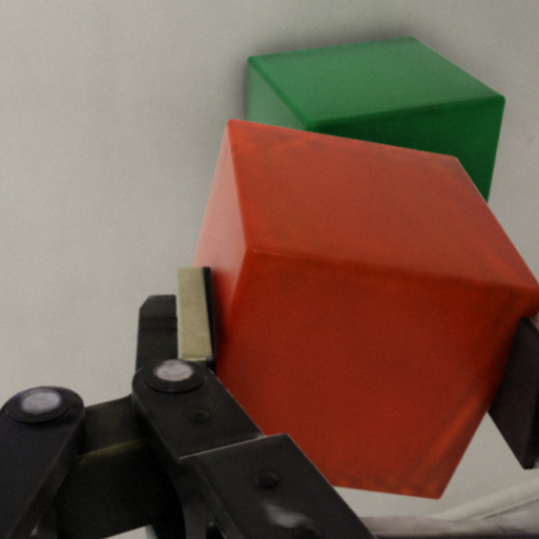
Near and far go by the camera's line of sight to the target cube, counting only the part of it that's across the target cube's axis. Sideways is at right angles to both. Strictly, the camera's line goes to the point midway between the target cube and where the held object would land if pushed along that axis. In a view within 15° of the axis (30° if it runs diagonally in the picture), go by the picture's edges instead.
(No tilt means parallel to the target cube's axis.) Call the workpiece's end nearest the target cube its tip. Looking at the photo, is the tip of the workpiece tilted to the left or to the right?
To the right.
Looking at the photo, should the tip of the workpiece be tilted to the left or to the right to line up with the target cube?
To the left.
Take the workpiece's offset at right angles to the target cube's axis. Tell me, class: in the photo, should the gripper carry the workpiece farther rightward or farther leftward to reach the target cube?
It should carry it farther rightward.
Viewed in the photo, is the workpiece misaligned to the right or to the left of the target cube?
Left
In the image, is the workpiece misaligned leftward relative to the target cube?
Yes
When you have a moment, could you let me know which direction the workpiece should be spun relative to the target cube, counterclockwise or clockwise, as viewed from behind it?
Counterclockwise
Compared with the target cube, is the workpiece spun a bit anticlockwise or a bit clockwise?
clockwise
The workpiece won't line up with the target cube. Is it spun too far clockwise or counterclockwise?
It's spun 13° too far clockwise.
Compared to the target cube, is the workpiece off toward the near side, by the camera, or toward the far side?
Toward the near side, 23.4 mm.
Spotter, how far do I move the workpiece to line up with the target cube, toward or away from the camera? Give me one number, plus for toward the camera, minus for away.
-23.4 mm
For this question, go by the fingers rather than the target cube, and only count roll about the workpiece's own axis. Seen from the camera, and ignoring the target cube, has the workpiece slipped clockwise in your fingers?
Yes
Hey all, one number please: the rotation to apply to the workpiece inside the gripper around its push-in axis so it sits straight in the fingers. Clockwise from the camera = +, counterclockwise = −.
-12°
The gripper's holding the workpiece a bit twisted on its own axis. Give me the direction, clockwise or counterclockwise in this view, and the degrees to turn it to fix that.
Counterclockwise, 12°
